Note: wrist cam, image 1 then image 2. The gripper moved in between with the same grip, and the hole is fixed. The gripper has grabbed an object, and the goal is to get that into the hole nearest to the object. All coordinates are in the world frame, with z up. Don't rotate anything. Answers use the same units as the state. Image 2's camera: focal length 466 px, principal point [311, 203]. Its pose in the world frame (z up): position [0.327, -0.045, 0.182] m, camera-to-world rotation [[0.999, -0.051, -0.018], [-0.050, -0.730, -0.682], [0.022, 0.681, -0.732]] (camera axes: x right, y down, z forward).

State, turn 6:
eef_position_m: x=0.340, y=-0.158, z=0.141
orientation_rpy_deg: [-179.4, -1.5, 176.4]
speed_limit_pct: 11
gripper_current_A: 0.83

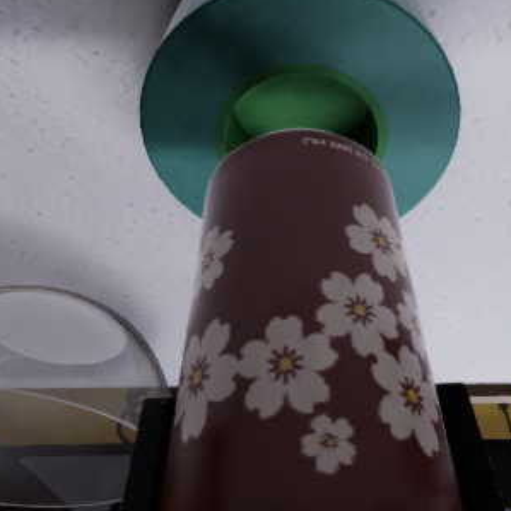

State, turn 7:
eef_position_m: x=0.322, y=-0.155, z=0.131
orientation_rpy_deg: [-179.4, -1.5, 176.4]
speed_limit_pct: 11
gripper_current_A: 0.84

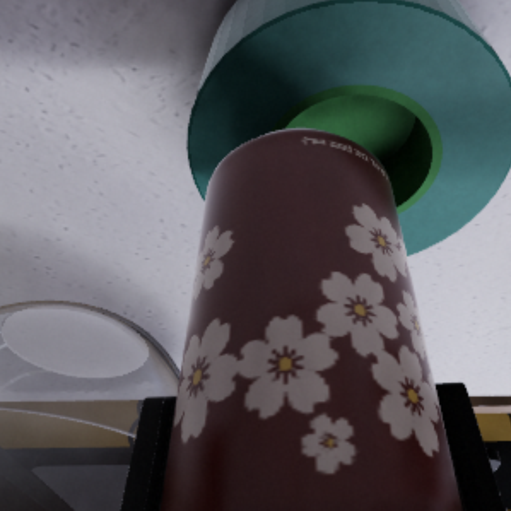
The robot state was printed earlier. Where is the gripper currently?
x=0.322, y=-0.155, z=0.131
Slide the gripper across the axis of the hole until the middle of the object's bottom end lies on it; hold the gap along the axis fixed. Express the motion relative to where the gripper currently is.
x=0.019, y=-0.009, z=0.000
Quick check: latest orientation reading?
[-179.4, -1.5, 176.4]
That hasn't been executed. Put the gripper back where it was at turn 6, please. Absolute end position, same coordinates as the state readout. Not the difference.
x=0.340, y=-0.158, z=0.141
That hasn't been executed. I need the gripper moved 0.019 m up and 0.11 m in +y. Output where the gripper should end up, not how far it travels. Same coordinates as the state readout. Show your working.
Now at x=0.322, y=-0.155, z=0.131
Move by x=0.000, y=0.110, z=0.019
x: 0.322 + 0.000 = 0.322
y: -0.155 + 0.110 = -0.045
z: 0.131 + 0.019 = 0.150
Final answer: x=0.322, y=-0.045, z=0.150
